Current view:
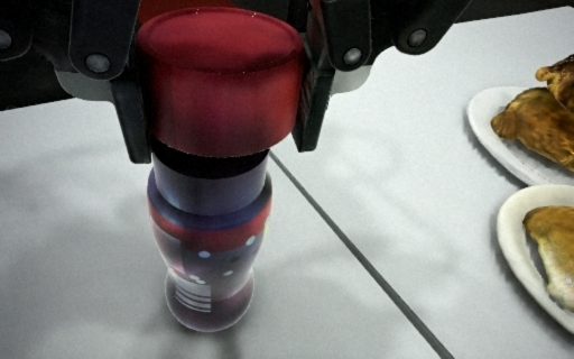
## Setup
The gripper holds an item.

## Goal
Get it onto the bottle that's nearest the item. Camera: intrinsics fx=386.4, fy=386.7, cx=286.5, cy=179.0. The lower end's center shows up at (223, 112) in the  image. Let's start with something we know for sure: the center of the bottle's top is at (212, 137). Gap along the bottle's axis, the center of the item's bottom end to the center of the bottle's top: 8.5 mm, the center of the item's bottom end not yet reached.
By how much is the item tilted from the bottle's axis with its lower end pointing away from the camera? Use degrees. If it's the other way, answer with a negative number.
-3

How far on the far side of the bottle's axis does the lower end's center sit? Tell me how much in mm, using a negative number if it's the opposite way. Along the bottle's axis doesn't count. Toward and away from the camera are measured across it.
3.9

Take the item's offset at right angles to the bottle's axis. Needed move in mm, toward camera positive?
3.9 mm

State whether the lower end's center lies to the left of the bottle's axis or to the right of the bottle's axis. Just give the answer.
Right

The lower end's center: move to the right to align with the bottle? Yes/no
No

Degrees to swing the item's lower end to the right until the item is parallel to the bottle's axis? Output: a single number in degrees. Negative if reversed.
-1

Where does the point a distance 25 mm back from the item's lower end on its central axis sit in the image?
(223, 41)

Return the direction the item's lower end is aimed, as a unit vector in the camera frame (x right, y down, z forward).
[-0.11, 0.74, 0.66]

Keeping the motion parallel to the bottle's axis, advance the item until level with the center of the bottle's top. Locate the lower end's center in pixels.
(222, 131)

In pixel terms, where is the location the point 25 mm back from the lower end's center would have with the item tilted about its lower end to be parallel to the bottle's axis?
(225, 44)
